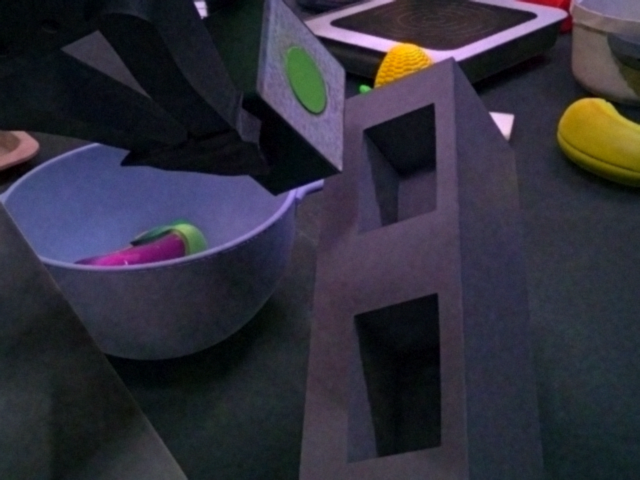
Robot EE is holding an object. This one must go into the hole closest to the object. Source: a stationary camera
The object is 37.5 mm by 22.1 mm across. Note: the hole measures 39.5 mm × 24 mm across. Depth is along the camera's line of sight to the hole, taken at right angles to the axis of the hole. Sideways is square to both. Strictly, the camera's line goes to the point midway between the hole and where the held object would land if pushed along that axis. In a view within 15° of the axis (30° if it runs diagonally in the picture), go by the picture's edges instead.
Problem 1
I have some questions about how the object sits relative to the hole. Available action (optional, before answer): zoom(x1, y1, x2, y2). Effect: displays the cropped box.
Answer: zoom(190, 0, 560, 370)
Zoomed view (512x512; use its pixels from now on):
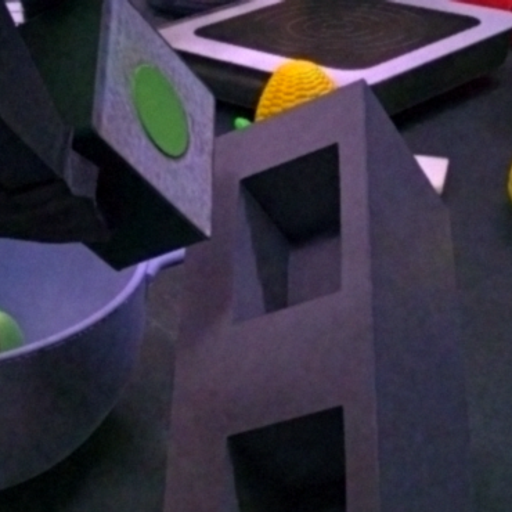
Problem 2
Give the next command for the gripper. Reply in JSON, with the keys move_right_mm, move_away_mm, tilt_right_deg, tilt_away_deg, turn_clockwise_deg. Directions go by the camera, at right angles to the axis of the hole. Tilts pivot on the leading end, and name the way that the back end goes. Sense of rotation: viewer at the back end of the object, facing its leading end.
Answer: {"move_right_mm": 12.0, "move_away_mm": -15.2, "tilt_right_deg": 4, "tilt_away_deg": 5, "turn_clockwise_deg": -2}
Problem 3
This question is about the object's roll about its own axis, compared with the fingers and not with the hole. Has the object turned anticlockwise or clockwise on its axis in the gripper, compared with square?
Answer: anticlockwise
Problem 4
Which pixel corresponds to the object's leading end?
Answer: (169, 183)
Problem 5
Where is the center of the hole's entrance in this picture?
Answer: (286, 231)
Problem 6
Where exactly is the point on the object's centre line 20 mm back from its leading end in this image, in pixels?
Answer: (111, 128)
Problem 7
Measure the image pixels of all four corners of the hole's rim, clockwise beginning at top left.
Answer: (238, 179), (339, 141), (342, 290), (231, 325)
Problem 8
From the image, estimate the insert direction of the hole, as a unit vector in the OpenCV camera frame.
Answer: [0.53, 0.53, 0.66]
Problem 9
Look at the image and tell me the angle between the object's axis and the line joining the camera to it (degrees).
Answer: 49.9
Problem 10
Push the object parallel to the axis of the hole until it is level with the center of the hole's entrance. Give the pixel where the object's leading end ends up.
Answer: (211, 232)
